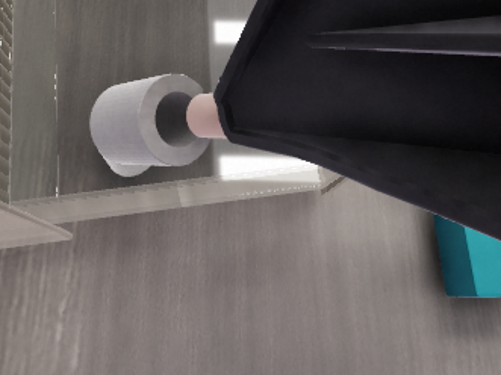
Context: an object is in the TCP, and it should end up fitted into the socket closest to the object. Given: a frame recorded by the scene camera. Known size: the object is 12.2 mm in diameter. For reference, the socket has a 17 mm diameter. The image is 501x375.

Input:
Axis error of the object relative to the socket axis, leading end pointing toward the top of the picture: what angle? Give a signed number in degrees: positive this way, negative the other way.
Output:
+2

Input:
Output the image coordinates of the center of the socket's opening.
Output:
[178, 119]

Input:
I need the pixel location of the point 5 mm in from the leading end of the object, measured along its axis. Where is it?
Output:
[215, 115]

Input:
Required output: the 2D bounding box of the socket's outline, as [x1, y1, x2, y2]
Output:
[155, 91, 200, 147]

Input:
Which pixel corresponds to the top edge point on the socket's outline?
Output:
[176, 91]

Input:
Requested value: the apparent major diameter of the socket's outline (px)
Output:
56

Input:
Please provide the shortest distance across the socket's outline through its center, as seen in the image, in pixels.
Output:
46

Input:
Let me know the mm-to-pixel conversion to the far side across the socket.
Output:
2.7

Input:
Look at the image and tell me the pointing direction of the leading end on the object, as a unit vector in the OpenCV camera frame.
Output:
[-0.66, 0.05, 0.75]

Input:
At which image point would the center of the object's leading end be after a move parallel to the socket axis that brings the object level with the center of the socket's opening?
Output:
[176, 118]

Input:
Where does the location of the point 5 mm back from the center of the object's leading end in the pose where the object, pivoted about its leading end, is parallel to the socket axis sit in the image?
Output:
[215, 114]

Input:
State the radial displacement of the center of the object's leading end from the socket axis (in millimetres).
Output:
0.8
